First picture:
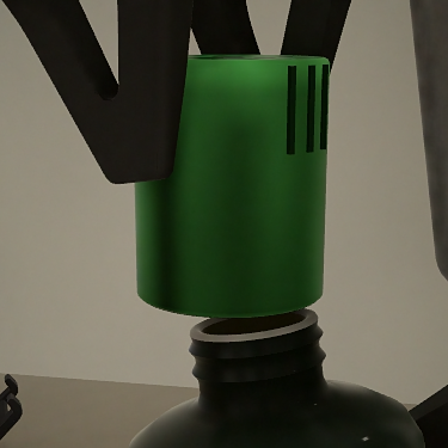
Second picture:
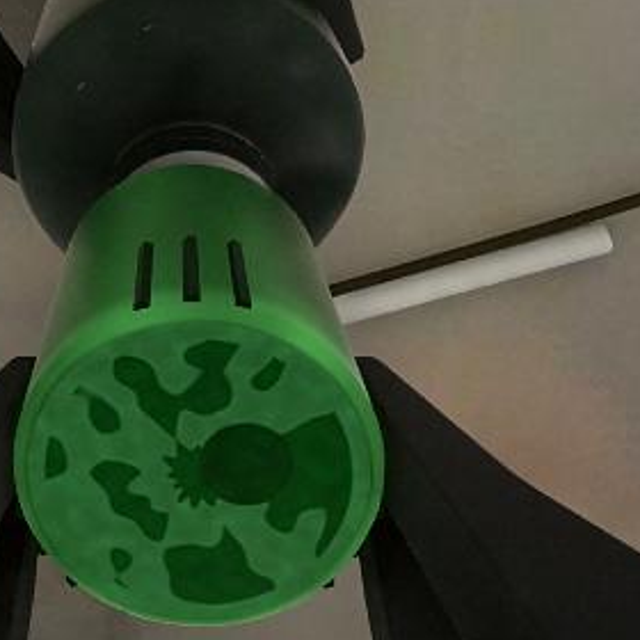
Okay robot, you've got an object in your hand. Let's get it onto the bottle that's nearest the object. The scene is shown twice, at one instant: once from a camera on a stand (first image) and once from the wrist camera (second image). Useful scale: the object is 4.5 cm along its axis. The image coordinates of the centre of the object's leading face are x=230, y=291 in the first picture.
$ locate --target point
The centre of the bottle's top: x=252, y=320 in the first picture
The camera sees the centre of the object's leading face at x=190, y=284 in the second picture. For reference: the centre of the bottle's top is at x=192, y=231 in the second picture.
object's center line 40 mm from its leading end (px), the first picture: x=230, y=85
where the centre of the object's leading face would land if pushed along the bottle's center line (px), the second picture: x=188, y=264
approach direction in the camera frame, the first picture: [0.13, 0.98, 0.16]
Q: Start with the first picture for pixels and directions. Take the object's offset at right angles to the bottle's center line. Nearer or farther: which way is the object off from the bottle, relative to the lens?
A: Farther
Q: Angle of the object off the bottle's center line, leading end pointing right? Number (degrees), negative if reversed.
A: -7.8
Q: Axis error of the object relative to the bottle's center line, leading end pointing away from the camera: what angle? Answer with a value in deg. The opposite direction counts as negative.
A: 5.8
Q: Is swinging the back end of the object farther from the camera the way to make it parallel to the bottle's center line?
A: yes
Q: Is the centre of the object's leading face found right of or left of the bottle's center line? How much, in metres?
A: left, 0.0037 m
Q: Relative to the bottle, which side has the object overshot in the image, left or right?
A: Left
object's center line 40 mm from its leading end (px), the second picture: x=195, y=447
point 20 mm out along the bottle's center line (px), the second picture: x=198, y=313
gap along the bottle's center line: 0.0054 m
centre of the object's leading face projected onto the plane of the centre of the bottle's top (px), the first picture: x=233, y=318
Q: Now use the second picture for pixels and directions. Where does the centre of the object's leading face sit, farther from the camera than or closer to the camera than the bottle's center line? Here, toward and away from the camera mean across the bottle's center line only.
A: farther
